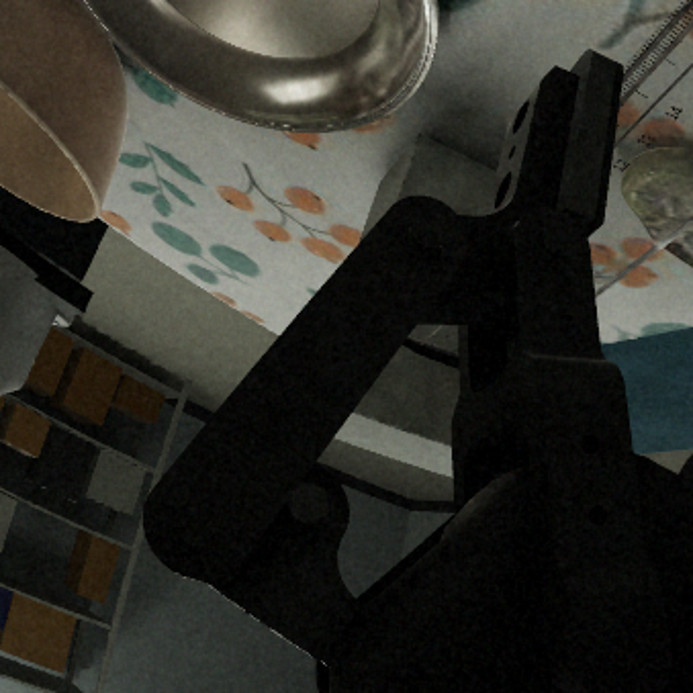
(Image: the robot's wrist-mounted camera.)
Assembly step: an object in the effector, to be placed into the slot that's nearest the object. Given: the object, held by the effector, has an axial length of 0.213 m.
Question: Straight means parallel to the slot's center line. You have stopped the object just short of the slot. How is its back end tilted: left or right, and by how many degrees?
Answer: Left, 5°

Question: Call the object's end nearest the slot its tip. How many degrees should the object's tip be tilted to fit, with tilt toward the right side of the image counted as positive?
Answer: -5°

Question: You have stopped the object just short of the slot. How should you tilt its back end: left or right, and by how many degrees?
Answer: Right, 5°

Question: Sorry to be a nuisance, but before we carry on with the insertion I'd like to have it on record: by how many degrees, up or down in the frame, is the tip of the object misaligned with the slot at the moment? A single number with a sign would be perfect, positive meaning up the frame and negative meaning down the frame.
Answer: -2°

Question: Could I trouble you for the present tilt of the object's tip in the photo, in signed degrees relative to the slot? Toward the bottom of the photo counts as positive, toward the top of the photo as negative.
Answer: +2°

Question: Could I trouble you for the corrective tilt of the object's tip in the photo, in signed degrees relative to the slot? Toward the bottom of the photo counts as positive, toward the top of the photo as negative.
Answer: -2°
